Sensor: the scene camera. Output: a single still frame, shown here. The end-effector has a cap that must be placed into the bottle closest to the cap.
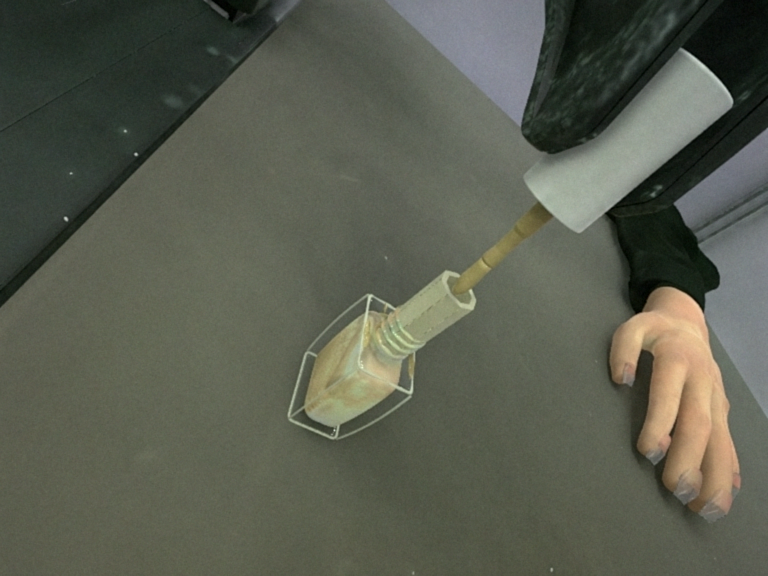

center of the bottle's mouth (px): (459, 289)
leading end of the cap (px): (455, 291)
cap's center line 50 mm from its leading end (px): (665, 100)
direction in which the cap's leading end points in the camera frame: [-0.58, 0.62, 0.53]
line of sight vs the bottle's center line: 62°
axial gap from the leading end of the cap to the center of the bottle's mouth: 2.0 mm
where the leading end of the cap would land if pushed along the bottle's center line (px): (448, 296)

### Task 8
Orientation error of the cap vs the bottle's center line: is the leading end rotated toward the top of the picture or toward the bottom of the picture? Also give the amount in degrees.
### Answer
down, 5°

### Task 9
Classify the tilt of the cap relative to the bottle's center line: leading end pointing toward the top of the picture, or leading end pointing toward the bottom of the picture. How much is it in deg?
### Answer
down, 5°

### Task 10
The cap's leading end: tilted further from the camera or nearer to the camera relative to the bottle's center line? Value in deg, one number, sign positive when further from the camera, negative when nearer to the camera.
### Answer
-4

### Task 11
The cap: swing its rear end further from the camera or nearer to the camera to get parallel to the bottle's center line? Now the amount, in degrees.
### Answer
nearer, 4°

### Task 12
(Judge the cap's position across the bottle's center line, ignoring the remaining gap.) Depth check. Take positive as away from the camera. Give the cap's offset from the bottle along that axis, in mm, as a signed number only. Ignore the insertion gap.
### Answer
-5.9

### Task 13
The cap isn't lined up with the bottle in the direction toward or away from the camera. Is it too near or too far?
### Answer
Too near
